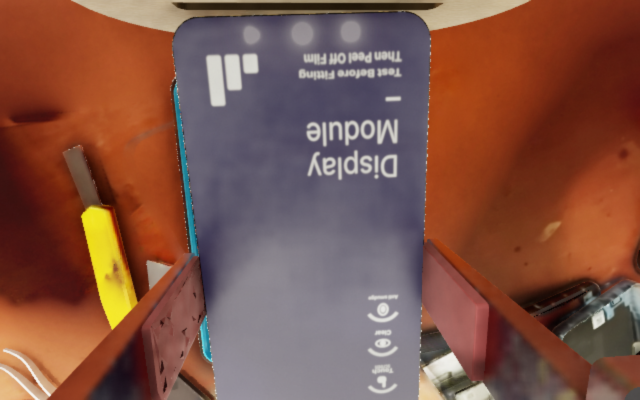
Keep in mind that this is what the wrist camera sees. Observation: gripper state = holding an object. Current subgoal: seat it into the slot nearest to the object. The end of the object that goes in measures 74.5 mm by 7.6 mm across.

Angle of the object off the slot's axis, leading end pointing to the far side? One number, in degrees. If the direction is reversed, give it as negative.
0
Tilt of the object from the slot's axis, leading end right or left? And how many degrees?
left, 1 deg
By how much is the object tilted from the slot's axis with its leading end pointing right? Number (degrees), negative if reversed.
-1
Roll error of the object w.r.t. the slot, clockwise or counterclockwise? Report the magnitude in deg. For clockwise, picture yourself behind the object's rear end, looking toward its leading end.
counterclockwise, 2 deg
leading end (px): [302, 15]
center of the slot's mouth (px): [310, 6]
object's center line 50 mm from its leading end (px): [309, 184]
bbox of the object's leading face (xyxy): [182, 10, 414, 20]
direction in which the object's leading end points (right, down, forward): [-0.04, -0.97, -0.25]
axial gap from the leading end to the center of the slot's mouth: 2.2 mm
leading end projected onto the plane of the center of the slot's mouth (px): [302, 7]
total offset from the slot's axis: 2.6 mm
